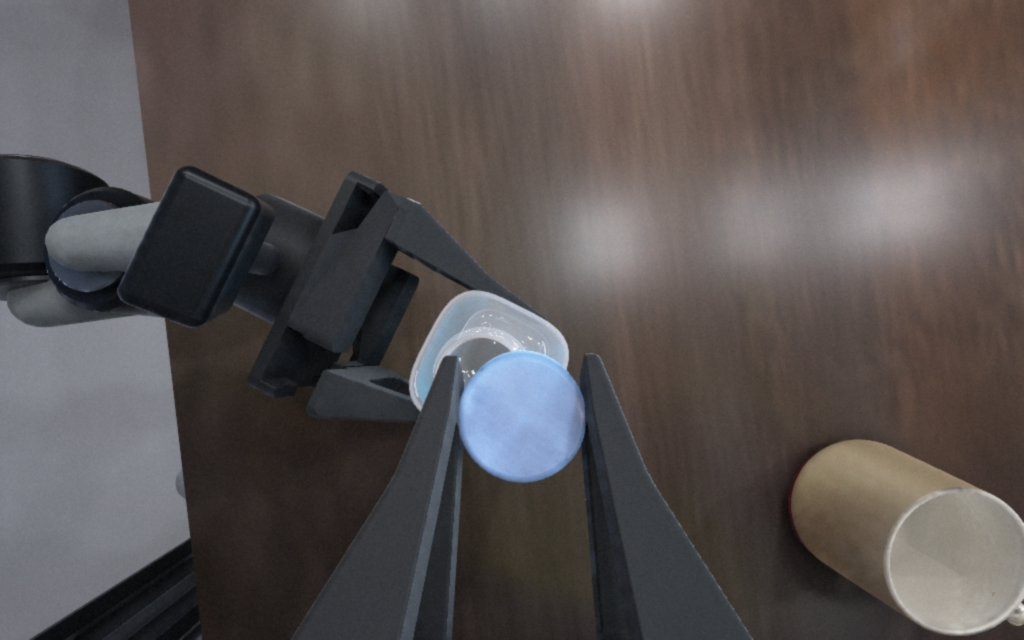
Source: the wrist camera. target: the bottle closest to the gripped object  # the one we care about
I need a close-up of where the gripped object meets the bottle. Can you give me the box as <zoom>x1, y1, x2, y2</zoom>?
<zoom>390, 270, 660, 540</zoom>
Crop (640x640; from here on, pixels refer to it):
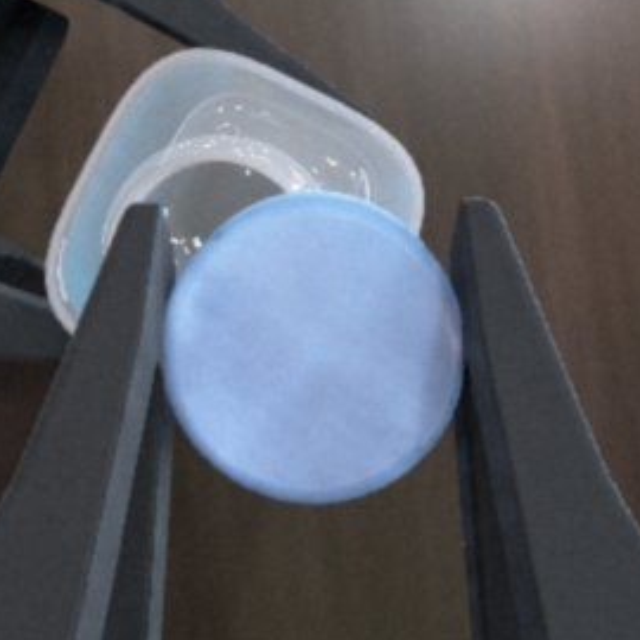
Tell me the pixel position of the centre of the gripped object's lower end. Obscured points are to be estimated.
(313, 328)
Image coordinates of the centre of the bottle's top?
(210, 265)
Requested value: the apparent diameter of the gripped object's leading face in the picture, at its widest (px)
277 px
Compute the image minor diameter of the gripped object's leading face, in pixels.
274 px
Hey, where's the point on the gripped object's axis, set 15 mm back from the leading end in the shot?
(312, 351)
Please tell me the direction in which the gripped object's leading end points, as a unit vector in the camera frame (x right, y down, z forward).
[0.03, 0.02, 1.00]
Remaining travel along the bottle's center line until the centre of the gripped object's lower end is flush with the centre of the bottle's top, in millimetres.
Hard to tell when looking along the axis: roughly 0 to 16 mm. A side view would settle it.
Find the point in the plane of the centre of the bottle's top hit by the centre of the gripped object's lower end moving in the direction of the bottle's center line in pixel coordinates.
(312, 312)
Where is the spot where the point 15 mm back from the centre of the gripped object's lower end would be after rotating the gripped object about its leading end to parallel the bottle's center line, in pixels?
(315, 351)
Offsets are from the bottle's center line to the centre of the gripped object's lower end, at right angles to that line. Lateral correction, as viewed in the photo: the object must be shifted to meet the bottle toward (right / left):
Left
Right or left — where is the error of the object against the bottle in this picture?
Right
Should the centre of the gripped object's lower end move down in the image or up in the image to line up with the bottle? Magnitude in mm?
Up, 5.7 mm
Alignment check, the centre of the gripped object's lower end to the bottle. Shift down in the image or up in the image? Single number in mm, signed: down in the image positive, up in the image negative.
-5.7
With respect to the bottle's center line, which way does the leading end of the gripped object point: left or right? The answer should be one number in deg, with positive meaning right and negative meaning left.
1
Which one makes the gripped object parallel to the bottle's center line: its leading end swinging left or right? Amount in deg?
Left, 1°
